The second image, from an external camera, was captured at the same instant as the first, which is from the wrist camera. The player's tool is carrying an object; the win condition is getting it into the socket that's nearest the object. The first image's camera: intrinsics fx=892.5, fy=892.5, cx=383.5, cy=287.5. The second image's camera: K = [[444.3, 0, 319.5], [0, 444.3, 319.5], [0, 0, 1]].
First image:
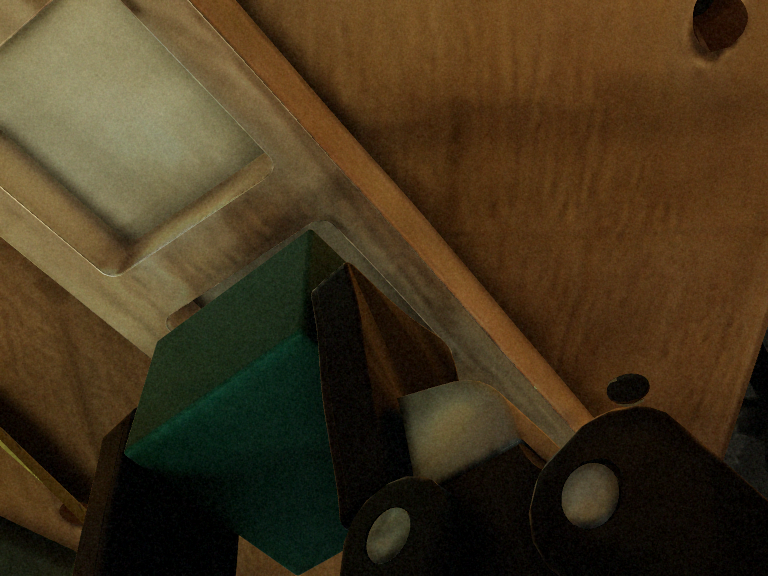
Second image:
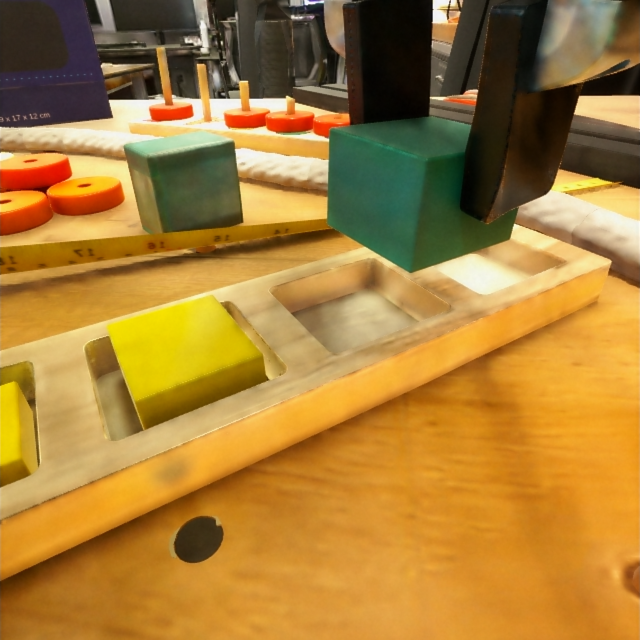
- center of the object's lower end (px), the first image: (308, 354)
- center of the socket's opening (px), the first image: (311, 339)
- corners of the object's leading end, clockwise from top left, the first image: (155, 340), (311, 225), (456, 367), (305, 460)
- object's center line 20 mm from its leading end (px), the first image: (299, 447)
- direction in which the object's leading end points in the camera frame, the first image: [-0.01, -0.57, 0.82]
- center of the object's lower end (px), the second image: (415, 232)
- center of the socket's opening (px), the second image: (356, 297)
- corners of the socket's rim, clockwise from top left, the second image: (265, 288), (372, 256), (455, 308), (332, 356)
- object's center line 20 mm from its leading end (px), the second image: (427, 151)
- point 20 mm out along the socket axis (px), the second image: (358, 232)
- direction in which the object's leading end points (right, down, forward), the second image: [-0.02, 0.83, 0.56]
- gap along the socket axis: 20.6 mm
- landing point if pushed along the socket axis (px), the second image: (408, 302)
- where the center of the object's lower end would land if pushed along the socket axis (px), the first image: (314, 275)

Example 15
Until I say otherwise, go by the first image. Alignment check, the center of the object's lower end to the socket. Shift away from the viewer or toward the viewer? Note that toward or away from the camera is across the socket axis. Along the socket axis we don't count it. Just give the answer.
away

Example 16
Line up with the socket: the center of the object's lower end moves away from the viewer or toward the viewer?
away

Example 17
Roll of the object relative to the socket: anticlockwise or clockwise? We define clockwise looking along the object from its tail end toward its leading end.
anticlockwise

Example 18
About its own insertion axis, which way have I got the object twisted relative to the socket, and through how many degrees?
Counterclockwise, through 3 degrees.

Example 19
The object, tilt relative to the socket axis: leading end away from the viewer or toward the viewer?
away

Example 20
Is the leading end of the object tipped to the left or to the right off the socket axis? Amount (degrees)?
0 degrees

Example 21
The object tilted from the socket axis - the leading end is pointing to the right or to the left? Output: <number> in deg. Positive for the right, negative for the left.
0

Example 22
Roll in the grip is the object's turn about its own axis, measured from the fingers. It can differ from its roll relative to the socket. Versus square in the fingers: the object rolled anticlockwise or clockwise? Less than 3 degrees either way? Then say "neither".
neither
